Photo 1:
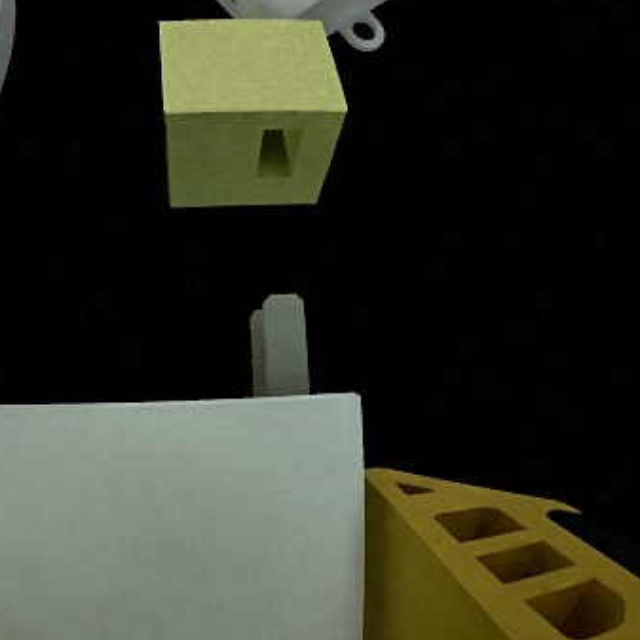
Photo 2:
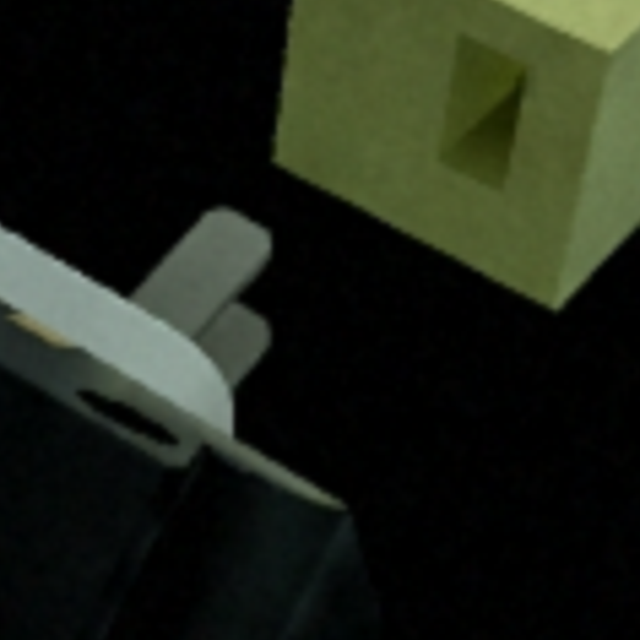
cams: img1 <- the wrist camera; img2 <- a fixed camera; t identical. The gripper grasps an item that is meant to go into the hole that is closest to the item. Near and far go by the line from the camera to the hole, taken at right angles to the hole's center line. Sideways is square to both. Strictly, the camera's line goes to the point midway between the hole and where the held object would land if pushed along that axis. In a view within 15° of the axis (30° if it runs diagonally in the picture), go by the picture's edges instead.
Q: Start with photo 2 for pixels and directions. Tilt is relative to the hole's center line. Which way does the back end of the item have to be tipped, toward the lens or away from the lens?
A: Toward the lens
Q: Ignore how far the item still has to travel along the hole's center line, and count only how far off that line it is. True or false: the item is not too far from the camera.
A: False
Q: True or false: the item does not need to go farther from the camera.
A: True
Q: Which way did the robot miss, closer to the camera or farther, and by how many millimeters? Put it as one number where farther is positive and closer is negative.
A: +2 mm
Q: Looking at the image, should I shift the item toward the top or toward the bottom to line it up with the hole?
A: Shift it toward the bottom of the image.
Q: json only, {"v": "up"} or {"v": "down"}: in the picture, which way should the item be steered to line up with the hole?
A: {"v": "down"}
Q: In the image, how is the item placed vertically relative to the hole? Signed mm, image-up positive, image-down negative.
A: +4 mm
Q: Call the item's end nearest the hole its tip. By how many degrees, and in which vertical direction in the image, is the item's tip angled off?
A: 5.7° up
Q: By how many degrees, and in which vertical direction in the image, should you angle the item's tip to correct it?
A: 5.7° down
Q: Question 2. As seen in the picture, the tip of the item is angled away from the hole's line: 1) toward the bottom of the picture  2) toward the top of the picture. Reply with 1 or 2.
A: 2
